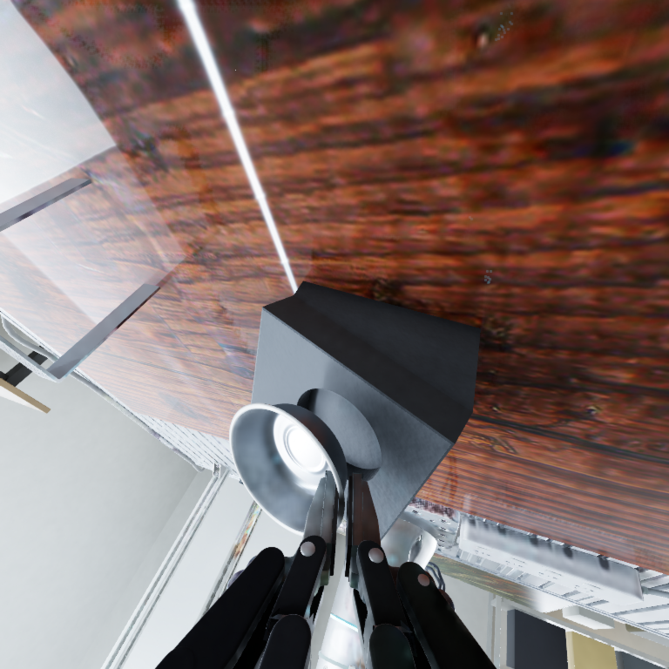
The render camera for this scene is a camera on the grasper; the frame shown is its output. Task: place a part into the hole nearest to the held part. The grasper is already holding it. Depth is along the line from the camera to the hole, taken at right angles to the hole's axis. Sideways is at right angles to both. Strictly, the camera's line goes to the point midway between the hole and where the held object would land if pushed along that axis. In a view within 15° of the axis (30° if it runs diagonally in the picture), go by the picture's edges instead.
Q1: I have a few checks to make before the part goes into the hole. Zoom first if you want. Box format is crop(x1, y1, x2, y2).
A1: crop(230, 310, 440, 520)
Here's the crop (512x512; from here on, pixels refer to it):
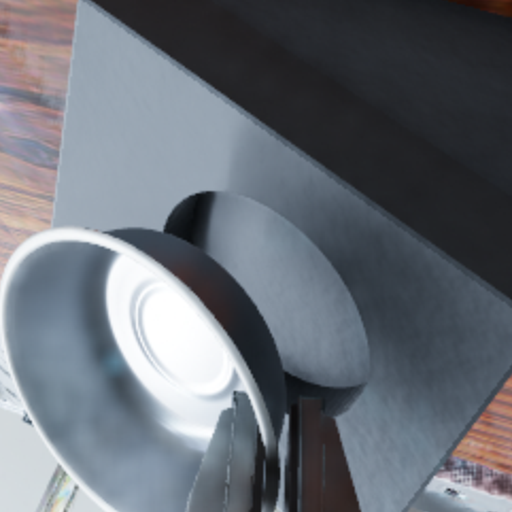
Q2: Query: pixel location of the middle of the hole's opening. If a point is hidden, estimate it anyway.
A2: (255, 307)
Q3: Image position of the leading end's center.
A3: (184, 337)
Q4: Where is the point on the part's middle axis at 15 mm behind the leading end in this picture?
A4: (141, 377)
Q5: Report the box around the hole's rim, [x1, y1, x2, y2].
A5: [161, 190, 368, 419]
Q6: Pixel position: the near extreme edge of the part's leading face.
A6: (243, 280)
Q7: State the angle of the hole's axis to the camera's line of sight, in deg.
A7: 54.8
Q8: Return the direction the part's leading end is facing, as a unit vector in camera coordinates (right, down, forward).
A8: [0.54, -0.28, 0.79]
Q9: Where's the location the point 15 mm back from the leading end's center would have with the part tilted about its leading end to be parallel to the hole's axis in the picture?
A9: (138, 379)
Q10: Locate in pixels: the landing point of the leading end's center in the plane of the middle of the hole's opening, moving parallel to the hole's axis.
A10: (257, 271)
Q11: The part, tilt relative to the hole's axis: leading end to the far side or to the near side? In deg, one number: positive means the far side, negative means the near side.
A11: 6.8
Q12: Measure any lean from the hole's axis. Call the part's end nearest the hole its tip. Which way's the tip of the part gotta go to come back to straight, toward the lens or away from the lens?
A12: Toward
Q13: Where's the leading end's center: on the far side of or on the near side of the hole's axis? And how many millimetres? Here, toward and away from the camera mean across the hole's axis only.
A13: 10.7 mm to the near side
